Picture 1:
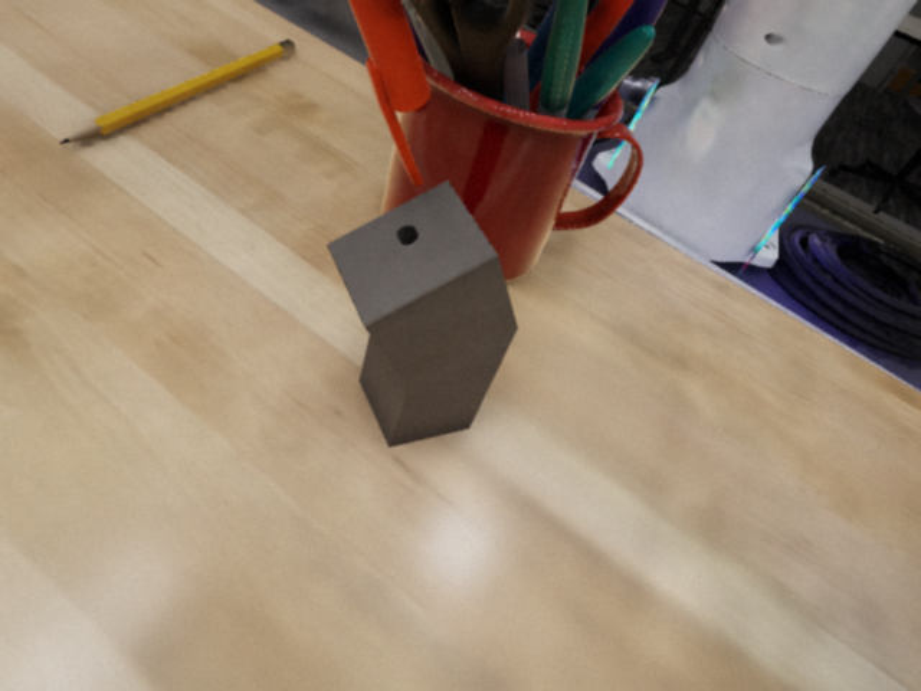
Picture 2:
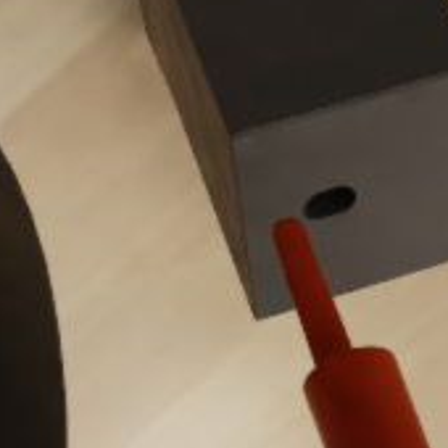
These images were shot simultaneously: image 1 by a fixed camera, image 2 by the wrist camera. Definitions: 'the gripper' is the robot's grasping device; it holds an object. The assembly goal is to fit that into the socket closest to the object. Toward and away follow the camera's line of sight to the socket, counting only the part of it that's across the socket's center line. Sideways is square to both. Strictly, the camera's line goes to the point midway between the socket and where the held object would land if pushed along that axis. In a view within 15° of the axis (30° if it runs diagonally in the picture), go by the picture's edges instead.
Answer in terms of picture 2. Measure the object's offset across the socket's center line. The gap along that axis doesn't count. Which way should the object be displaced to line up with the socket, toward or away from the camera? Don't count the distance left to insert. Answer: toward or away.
away
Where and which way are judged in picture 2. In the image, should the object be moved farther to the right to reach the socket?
Yes
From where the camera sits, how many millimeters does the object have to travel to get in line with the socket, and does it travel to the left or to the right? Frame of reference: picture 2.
5.4 mm, to the right
